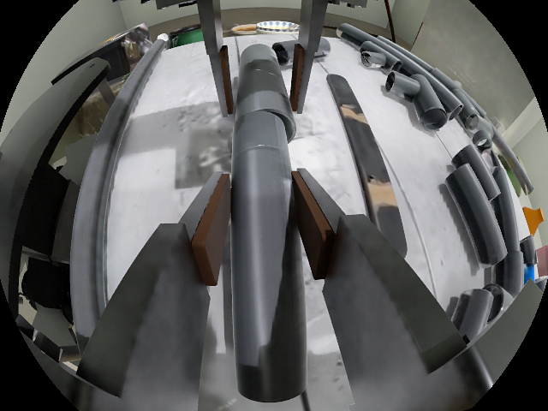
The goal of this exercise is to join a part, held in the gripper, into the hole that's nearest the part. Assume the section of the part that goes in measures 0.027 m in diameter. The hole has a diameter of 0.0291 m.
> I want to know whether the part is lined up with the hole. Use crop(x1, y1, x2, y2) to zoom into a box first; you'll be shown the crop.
crop(100, 40, 440, 380)
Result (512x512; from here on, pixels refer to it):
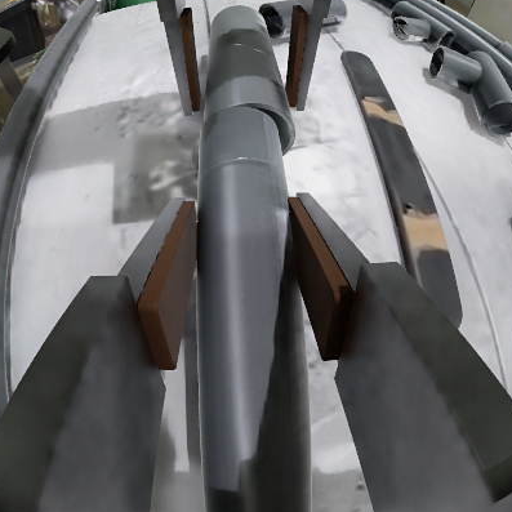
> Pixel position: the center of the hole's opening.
(249, 138)
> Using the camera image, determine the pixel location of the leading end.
(239, 135)
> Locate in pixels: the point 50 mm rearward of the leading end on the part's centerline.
(243, 276)
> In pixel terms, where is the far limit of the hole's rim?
(251, 164)
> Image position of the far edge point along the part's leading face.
(241, 159)
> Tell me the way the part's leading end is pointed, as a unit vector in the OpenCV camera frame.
[-0.06, -0.92, 0.38]
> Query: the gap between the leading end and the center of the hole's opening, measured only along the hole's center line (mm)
1.3 mm
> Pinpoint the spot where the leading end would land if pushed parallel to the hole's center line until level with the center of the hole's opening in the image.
(238, 133)
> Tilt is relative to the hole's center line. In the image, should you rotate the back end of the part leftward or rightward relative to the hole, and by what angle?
Rightward, 2°
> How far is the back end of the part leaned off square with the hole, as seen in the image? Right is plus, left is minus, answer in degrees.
-2°
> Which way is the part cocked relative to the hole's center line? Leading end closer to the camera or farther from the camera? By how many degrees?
Closer, 1°
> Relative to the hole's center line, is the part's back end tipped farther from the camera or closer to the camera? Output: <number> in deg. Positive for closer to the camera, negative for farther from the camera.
-1
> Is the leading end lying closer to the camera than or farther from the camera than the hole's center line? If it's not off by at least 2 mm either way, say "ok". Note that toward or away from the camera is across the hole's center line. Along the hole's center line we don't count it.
Closer
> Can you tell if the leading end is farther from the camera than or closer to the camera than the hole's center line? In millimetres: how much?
Closer, 3.2 mm
